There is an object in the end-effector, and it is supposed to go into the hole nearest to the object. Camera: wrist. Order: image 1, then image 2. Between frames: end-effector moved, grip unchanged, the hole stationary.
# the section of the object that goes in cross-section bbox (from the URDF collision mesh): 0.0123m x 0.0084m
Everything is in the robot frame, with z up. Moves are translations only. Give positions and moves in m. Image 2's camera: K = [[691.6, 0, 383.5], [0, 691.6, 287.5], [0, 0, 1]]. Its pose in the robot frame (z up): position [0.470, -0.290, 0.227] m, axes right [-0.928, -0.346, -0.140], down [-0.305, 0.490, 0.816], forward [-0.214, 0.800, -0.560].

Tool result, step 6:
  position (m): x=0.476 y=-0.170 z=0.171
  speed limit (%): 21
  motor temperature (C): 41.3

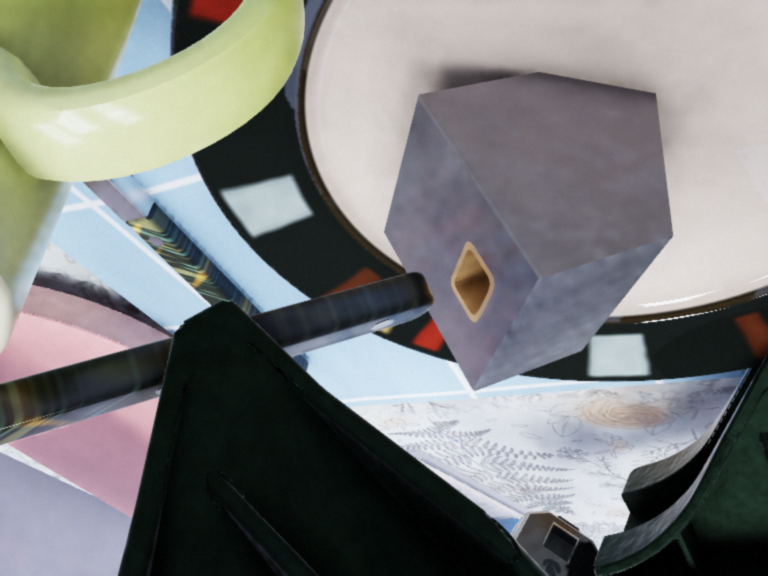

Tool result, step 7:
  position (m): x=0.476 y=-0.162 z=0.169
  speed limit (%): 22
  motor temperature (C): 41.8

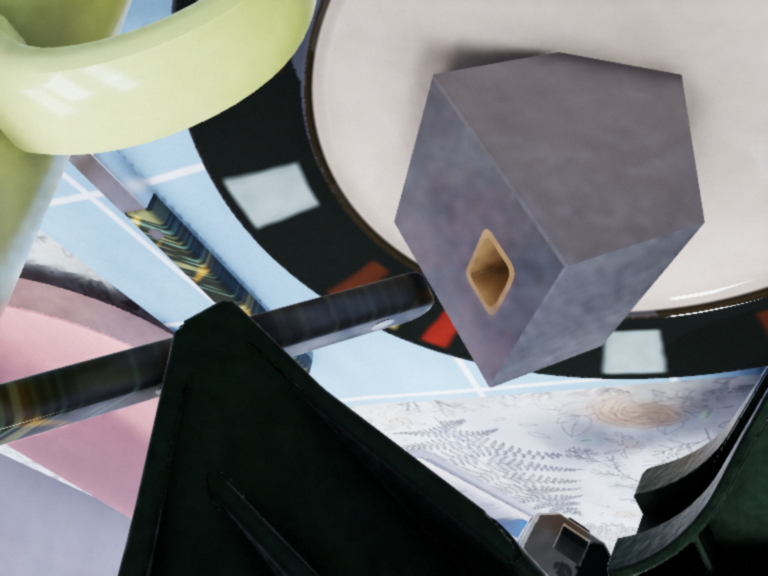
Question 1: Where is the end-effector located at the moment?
x=0.476 y=-0.162 z=0.169
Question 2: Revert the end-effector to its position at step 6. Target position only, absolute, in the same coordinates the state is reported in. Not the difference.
x=0.476 y=-0.170 z=0.171
